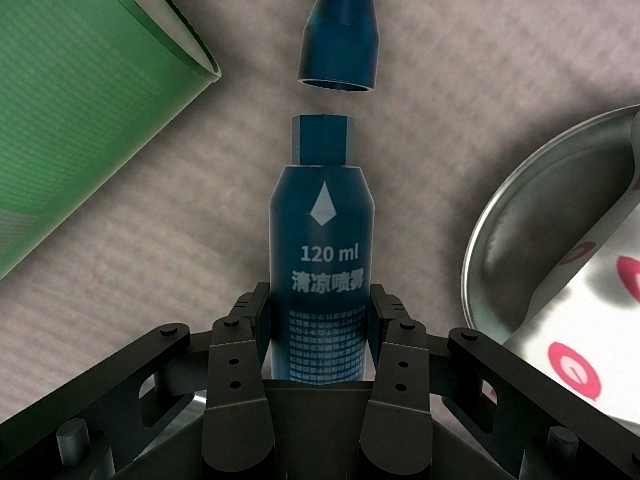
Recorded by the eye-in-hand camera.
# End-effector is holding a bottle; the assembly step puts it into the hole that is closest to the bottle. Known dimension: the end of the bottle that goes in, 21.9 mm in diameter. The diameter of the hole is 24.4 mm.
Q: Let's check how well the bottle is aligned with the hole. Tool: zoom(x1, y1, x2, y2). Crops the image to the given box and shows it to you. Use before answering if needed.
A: zoom(190, 0, 530, 340)
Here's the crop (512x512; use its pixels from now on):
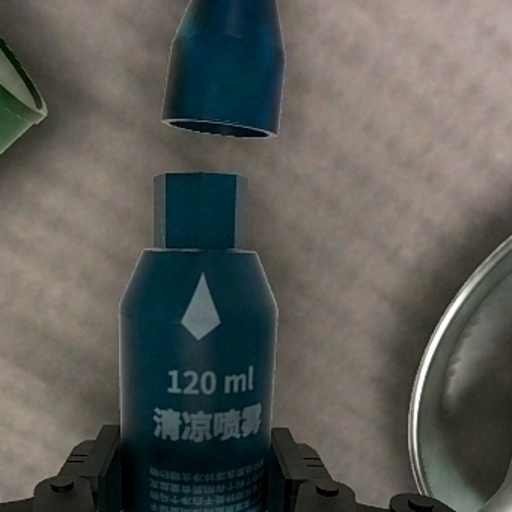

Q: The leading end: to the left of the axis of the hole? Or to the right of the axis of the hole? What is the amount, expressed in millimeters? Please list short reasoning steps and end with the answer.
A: Leading end at (200, 177), hole at (219, 129)
Gap along the axis ≈ 11.7 mm
Pushed straight in, it lands at (206, 126)
Its miss has a component of 12.8 px left
Scale that way ≈ 4.07 px/mm
Offset = 12.8 / 4.07 = 3.1 mm
=> Left, 3.1 mm

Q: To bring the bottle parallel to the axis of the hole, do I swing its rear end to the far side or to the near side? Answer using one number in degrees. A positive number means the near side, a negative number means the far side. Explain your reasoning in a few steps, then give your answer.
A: Leading end at (200, 177)
50 mm back along its center line: (196, 370)
If it were straight, that would be at (179, 364)
The difference has a component of 5.3 px to the near side
At about 1.2 px/mm, that's 5.3 / 1.2 = 4.4 mm
Its rear end leans asin(4.4 / 50) = 5° that way, so its leading end points to the far side
=> -5

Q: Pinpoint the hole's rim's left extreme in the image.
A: (169, 123)

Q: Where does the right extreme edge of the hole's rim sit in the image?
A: (269, 135)

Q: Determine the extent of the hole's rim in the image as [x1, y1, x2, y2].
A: [170, 120, 269, 137]

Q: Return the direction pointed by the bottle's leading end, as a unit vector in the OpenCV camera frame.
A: [0.02, -0.97, -0.24]
